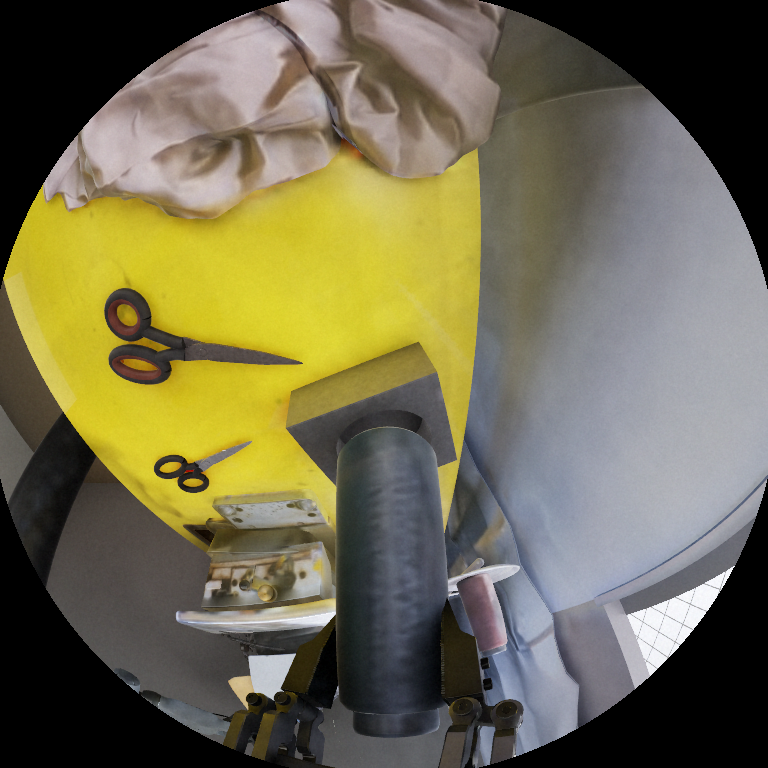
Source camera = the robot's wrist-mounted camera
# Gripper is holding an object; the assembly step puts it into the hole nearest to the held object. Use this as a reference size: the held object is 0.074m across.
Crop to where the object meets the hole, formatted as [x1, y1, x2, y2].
[210, 328, 650, 768]
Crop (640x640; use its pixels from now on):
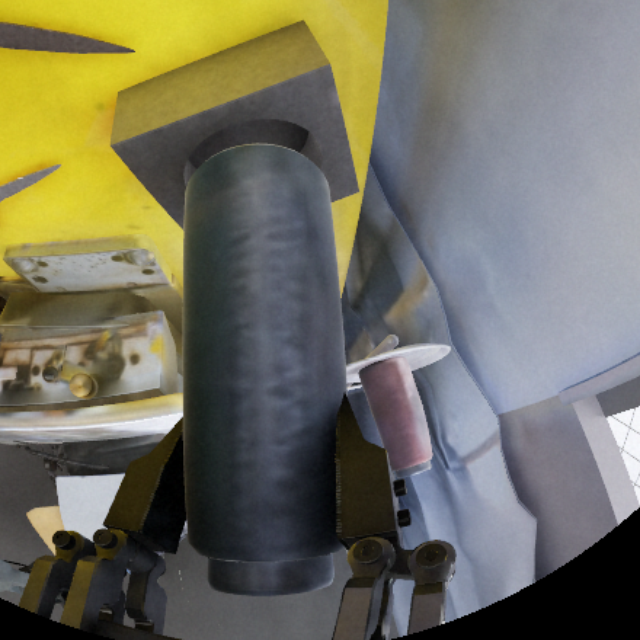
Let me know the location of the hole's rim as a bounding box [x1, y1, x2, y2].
[184, 119, 322, 214]
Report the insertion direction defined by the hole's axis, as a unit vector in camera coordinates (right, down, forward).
[-0.17, -0.58, 0.80]
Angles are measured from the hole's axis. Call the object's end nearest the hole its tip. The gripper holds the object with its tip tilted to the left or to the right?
The tip is tilted to the right.
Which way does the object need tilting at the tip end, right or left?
Left
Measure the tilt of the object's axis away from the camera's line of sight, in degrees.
45
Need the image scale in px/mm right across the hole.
1.8
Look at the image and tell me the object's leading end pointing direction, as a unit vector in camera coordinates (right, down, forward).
[-0.01, -0.47, 0.88]
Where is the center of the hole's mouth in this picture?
(254, 172)
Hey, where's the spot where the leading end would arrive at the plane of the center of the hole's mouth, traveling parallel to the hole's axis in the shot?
(252, 173)
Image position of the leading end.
(257, 196)
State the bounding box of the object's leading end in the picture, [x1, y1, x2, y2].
[189, 141, 324, 238]
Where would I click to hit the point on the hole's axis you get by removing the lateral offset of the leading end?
(260, 195)
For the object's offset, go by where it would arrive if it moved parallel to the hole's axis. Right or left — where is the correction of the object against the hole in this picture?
Right
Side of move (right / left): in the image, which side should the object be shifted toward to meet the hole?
Right
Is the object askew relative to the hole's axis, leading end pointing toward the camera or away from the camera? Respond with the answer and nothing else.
away
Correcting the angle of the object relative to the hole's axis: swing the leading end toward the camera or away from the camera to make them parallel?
toward
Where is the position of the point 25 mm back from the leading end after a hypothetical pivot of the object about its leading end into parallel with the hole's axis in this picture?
(266, 236)
